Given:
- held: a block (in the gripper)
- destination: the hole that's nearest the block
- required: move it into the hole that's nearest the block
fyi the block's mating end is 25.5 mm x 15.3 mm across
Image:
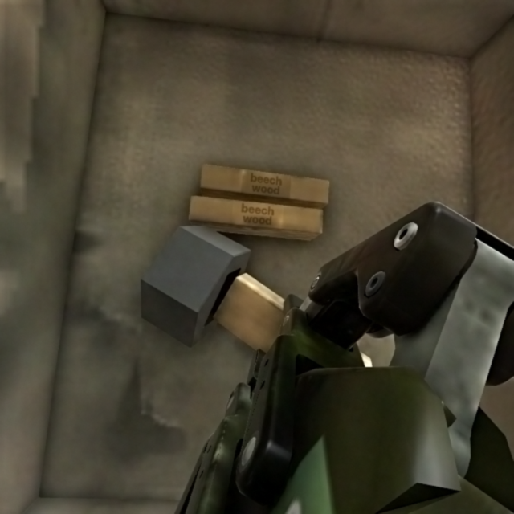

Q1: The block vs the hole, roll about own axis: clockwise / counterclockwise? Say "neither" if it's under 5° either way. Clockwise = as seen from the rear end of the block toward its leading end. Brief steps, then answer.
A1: Across its leading end, its midline runs from [217, 314] to [241, 274]
Matched to the hole, that would run from [217, 314] to [240, 274]
So it's rolled about 1° clockwise
=> neither

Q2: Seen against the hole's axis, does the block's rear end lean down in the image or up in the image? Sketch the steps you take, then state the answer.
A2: Leading end at [229, 294]
20 mm back along its center line: [261, 316]
If it were straight, that would be at [263, 314]
The difference has a component of 3.2 px down in the image
At about 2.03 px/mm, that's 3.2 / 2.03 = 1.6 mm
Its rear end leans asin(1.6 / 20) = 5° that way, so its leading end points up in the image
=> down

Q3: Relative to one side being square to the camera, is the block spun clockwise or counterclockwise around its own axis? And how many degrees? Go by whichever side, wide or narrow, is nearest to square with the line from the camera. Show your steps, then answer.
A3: Across its leading end, its midline runs from [217, 314] to [241, 274]
Square to the camera, that would run from [214, 315] to [243, 274]
So it's rolled about 21° counterclockwise
=> 21° counterclockwise
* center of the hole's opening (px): [222, 296]
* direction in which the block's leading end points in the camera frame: [-0.83, -0.53, 0.18]
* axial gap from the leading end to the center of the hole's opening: 2.2 mm
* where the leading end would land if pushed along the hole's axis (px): [225, 292]
